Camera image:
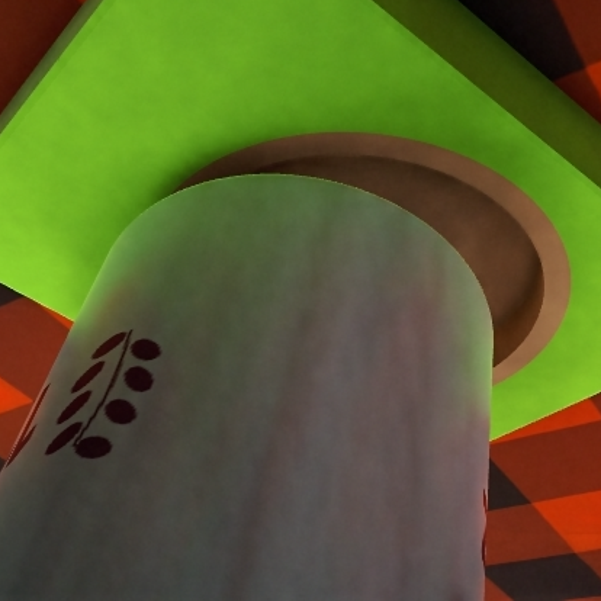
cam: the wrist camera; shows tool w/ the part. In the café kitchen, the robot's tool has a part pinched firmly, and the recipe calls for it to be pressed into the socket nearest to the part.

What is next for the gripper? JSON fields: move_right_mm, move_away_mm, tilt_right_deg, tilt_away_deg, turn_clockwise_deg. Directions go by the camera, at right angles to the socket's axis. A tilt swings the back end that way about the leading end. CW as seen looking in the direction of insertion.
{"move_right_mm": 11.6, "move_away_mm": 6.1, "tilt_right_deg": 3, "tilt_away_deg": 5, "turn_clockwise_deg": 0}
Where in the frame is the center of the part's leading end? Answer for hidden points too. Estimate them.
(293, 323)
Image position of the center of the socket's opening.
(350, 295)
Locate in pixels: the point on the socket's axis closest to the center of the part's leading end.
(345, 347)
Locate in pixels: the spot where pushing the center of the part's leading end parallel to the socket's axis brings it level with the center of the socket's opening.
(301, 271)
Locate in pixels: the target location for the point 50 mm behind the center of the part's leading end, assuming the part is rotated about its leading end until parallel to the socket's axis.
(258, 550)
